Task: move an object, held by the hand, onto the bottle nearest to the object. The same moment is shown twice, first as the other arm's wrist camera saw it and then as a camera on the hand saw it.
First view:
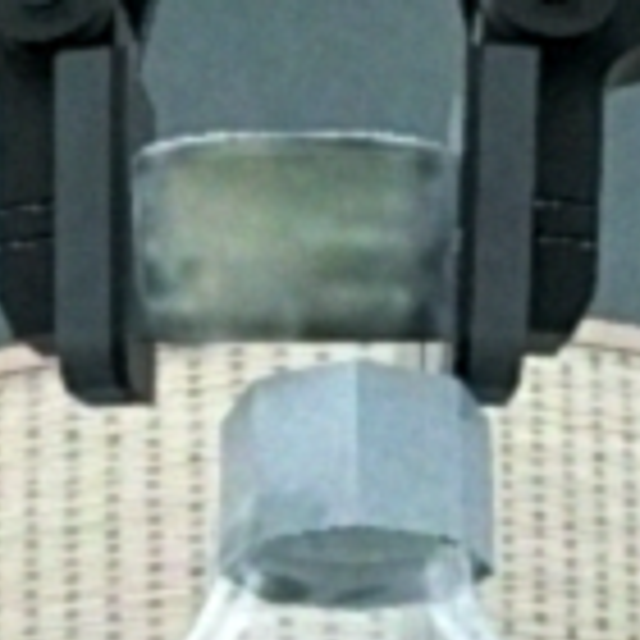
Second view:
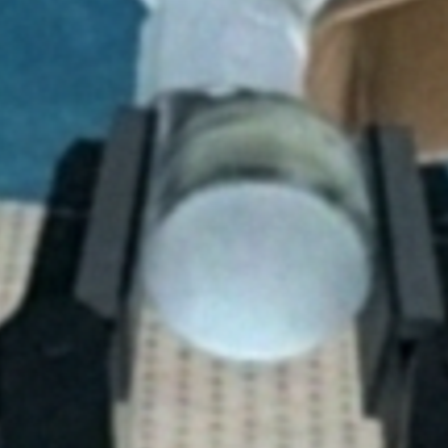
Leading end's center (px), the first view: [295, 334]
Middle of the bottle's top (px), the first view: [355, 417]
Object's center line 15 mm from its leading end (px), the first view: [295, 200]
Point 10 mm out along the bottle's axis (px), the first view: [354, 337]
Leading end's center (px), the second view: [255, 187]
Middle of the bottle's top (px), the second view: [219, 126]
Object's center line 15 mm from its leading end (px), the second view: [256, 244]
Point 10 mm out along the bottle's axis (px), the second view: [216, 185]
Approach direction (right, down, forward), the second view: [0.03, -0.85, 0.53]
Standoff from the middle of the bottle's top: 10 mm
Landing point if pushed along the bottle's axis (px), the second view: [256, 127]
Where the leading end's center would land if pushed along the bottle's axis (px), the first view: [296, 416]
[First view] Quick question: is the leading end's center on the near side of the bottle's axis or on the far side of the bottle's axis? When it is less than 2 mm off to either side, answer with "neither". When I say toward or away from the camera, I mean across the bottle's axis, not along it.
neither
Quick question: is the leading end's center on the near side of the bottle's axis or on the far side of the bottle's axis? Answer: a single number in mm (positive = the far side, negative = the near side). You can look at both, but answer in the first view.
0
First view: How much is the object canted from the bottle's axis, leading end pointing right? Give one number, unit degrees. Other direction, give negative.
-1
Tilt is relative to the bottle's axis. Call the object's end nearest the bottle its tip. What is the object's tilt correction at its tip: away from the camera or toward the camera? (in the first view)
The tip needs 33° toward the camera.
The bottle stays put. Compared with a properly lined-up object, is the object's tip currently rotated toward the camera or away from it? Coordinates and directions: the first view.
The tip is rotated 33° away from the camera.
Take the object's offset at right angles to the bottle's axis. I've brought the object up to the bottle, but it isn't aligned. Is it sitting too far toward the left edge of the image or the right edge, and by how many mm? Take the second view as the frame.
The right edge, 6 mm
